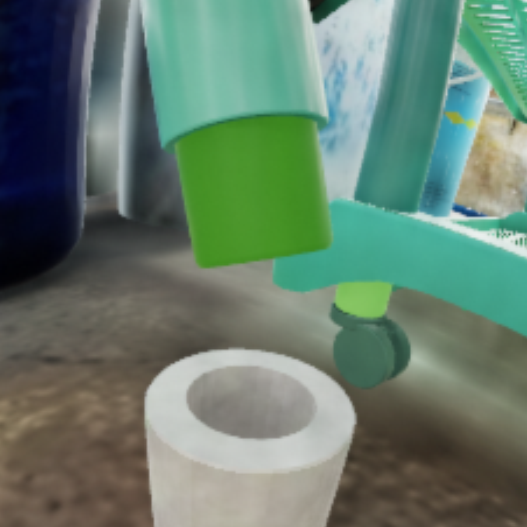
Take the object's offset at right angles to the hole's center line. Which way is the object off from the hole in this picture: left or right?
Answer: left

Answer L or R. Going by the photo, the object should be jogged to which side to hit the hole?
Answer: R

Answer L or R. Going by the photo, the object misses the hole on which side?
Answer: L

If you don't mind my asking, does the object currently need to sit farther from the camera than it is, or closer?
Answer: farther

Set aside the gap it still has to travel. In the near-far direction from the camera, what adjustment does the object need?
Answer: Move it farther from the camera.

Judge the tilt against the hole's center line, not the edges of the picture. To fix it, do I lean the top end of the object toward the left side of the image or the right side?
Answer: Right side

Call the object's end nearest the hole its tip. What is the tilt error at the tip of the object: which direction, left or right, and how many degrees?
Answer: Right, 16°

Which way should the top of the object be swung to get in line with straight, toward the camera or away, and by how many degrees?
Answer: Toward the camera, 12°
